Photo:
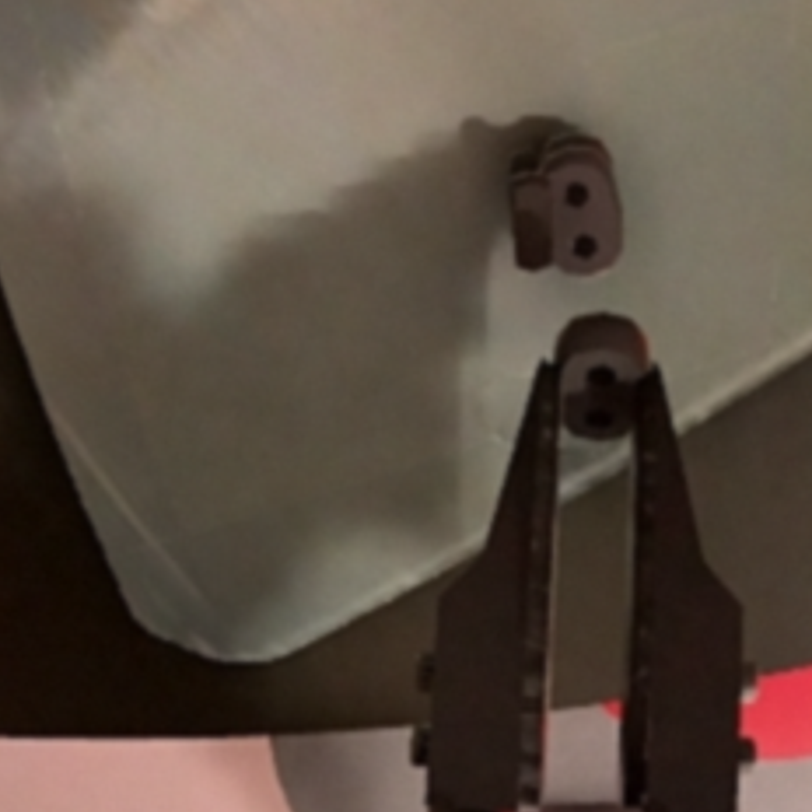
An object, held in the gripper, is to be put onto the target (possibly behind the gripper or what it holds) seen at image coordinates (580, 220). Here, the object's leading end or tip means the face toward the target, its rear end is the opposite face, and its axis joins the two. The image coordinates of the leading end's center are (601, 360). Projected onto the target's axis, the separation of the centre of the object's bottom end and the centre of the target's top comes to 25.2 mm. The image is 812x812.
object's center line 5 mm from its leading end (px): (600, 386)
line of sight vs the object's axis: 47°
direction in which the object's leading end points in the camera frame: [0.07, -0.67, 0.74]
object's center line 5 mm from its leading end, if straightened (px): (601, 377)
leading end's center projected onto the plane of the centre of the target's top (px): (600, 289)

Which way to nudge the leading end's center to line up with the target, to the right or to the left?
left

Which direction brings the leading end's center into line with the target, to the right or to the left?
left

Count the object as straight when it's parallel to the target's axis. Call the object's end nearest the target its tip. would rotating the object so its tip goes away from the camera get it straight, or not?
yes

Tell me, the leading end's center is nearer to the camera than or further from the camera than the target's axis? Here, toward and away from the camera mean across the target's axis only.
further
